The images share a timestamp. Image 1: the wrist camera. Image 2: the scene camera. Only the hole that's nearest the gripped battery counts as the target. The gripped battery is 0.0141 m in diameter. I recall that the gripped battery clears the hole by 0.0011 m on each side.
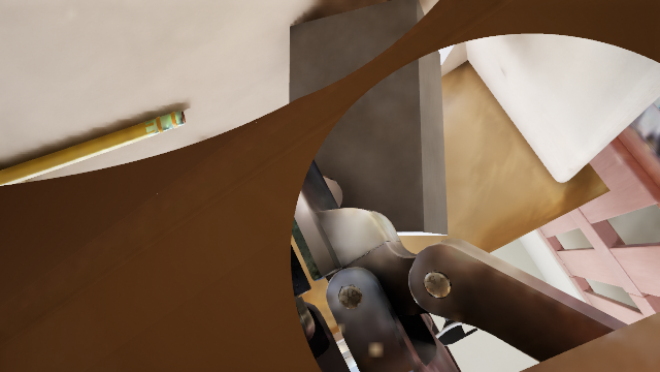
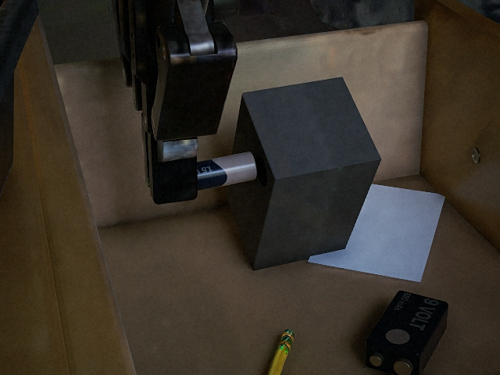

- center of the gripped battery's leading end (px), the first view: [327, 198]
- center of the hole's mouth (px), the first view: [321, 196]
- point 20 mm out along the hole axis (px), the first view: [296, 190]
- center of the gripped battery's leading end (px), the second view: [254, 165]
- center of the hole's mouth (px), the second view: [261, 170]
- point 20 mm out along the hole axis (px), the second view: [222, 178]
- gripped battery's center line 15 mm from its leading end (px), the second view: [225, 170]
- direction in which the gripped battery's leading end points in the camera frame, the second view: [0.95, -0.20, 0.25]
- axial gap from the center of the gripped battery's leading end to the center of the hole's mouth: 2 mm
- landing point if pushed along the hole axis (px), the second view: [259, 164]
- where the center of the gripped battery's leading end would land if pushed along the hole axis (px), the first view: [329, 198]
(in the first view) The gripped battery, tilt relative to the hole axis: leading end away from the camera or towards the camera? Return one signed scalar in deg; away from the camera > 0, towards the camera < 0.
-1
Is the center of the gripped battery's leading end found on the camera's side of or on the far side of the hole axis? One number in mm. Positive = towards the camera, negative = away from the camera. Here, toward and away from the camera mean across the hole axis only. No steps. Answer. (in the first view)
+4
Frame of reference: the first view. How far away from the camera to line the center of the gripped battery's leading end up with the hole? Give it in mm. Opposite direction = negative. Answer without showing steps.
+4
